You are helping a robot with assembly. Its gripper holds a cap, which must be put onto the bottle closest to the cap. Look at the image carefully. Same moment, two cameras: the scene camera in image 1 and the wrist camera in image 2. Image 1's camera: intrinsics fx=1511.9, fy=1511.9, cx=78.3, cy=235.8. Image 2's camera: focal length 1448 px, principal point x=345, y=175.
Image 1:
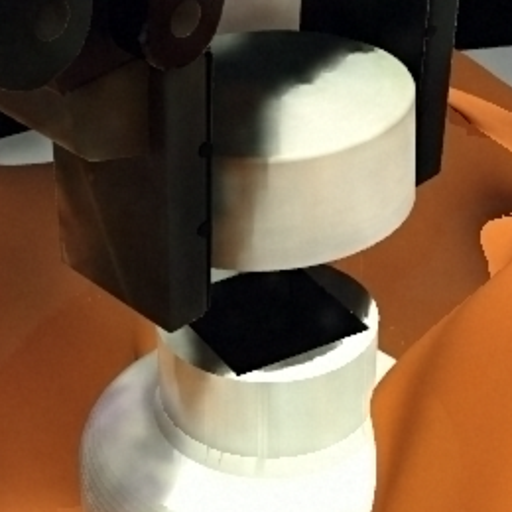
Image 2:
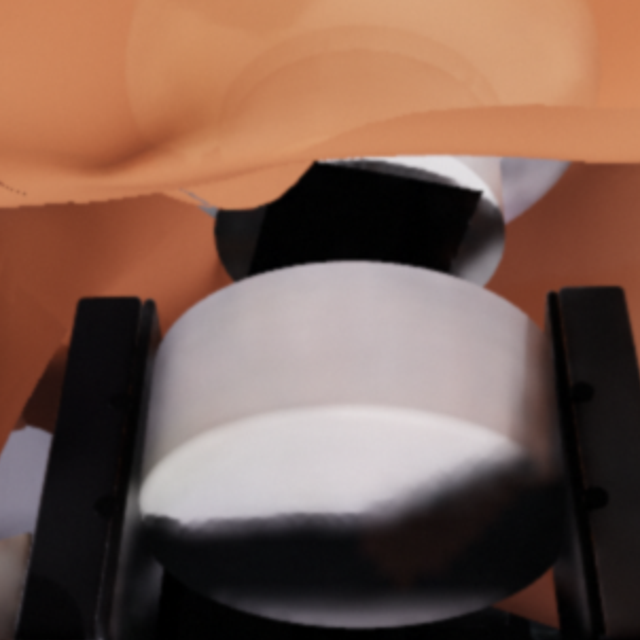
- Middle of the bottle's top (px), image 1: x=266, y=314
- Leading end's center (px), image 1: x=264, y=193
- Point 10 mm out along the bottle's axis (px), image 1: x=265, y=254
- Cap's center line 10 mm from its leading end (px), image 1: x=260, y=125
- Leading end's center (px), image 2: x=356, y=389
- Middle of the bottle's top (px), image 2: x=359, y=239
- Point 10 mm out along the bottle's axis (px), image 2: x=358, y=312
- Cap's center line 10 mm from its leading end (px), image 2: x=354, y=480
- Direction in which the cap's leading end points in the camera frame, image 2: [0.02, -0.74, 0.67]
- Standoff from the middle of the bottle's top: 19.4 mm
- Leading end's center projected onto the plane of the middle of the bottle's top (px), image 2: x=359, y=241
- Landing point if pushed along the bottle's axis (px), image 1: x=264, y=313

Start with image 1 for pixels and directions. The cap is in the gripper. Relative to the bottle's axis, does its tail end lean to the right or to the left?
Left

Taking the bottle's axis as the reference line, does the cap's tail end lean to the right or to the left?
Left

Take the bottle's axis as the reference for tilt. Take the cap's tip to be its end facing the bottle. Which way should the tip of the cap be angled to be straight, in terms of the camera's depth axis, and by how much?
Away from the camera, 2°

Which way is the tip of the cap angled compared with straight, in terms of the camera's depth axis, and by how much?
Toward the camera, 2°

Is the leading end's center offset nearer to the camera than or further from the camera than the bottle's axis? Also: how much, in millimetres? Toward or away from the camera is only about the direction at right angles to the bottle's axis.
Further, 0.3 mm

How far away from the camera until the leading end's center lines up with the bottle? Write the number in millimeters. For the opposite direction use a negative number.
-0.3
